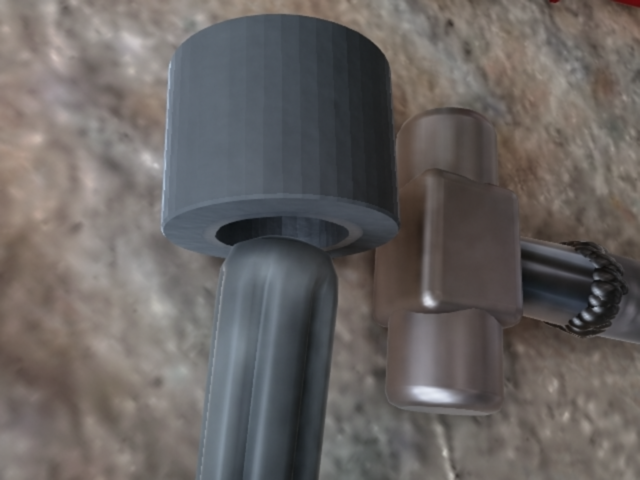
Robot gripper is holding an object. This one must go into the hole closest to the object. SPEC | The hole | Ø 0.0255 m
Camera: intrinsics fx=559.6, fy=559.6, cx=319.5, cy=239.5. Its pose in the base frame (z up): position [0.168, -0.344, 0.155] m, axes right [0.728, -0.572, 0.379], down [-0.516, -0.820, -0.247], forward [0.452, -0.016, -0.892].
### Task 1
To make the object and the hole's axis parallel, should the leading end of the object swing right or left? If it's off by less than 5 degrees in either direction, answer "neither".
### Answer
left

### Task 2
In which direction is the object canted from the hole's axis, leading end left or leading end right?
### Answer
right

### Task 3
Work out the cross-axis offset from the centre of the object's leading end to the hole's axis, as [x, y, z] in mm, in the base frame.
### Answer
[1.1, -0.8, -4.5]

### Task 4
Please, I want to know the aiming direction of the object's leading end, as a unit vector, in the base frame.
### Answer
[0.68, 0.73, 0.02]

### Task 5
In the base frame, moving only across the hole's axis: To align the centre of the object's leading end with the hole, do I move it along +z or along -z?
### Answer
-z

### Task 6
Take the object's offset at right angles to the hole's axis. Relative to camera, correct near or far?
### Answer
Far

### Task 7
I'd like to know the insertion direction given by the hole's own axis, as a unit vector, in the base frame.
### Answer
[0.60, 0.80, 0.00]

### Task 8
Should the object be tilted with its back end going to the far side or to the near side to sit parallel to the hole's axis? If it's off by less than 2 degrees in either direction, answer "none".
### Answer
none

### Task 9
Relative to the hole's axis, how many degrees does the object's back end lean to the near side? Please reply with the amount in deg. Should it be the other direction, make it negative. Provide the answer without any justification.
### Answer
1

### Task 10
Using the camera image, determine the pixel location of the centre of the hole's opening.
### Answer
(282, 236)

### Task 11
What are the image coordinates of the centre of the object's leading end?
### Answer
(283, 243)

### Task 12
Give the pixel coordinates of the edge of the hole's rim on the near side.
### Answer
(282, 216)

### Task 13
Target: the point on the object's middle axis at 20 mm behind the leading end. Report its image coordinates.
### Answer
(271, 354)

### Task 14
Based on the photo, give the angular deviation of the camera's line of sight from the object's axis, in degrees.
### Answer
75

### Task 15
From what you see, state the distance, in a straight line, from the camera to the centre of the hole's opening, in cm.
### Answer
10.7 cm

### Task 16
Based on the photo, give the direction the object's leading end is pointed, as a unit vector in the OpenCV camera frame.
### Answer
[0.09, -0.96, 0.28]

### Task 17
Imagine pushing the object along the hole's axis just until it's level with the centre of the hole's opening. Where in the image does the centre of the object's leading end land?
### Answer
(283, 229)

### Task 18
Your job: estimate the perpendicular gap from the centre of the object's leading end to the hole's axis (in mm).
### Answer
5
